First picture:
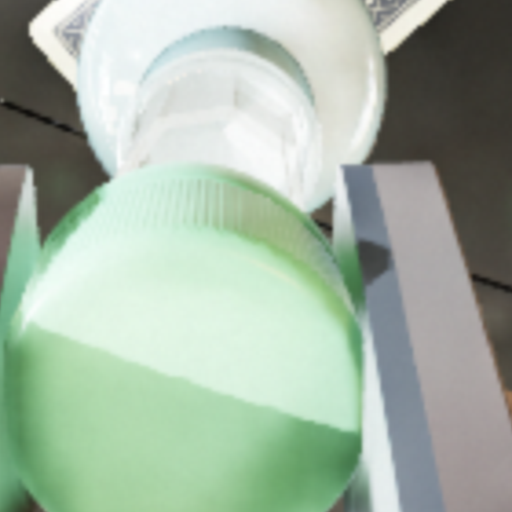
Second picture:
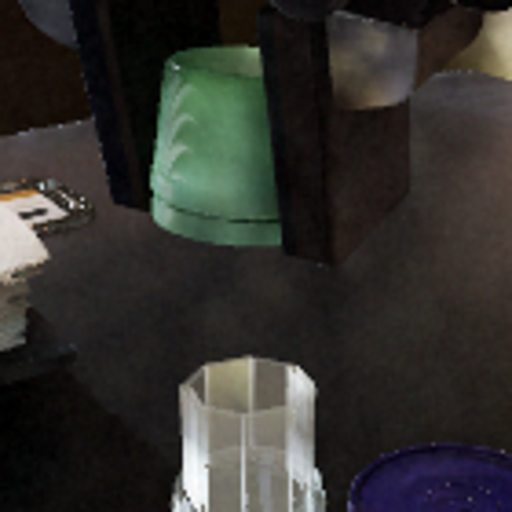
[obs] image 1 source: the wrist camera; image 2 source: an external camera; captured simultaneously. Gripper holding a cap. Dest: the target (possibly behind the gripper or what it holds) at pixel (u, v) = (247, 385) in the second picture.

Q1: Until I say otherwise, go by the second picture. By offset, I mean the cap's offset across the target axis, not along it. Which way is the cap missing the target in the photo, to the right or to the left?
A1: It's missing it to the left.
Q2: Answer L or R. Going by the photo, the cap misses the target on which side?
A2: L
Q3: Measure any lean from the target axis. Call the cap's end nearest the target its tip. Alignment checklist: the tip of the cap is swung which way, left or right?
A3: left
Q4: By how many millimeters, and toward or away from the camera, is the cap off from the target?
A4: 0.9 mm toward the camera.
